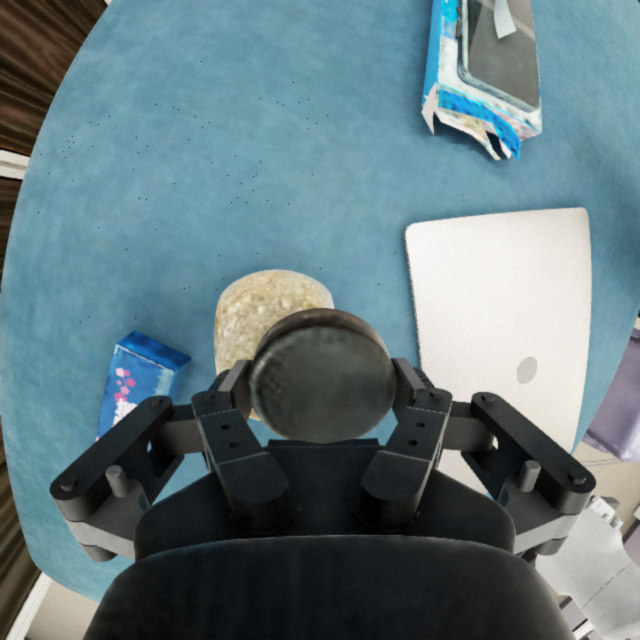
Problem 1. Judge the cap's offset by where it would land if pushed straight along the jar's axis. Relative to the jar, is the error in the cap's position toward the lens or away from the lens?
Toward the lens
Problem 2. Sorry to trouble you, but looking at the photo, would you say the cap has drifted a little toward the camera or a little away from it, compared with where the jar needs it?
toward
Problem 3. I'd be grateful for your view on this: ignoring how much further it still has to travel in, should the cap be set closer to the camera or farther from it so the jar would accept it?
farther
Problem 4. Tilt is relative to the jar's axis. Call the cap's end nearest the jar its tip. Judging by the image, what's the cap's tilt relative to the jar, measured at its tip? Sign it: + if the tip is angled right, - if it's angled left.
7°
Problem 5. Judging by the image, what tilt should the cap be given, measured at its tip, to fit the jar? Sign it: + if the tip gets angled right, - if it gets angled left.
-7°
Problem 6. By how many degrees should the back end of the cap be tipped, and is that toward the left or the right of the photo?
7°, toward the right.
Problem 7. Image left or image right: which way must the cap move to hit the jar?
Image left
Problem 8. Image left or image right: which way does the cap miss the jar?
Image right
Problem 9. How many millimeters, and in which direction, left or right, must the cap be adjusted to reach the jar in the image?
23.0 mm, left
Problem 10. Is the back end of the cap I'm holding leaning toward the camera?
No.
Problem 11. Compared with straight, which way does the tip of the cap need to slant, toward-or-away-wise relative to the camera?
Away from the camera
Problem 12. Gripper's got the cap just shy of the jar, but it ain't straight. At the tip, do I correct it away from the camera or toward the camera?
Away
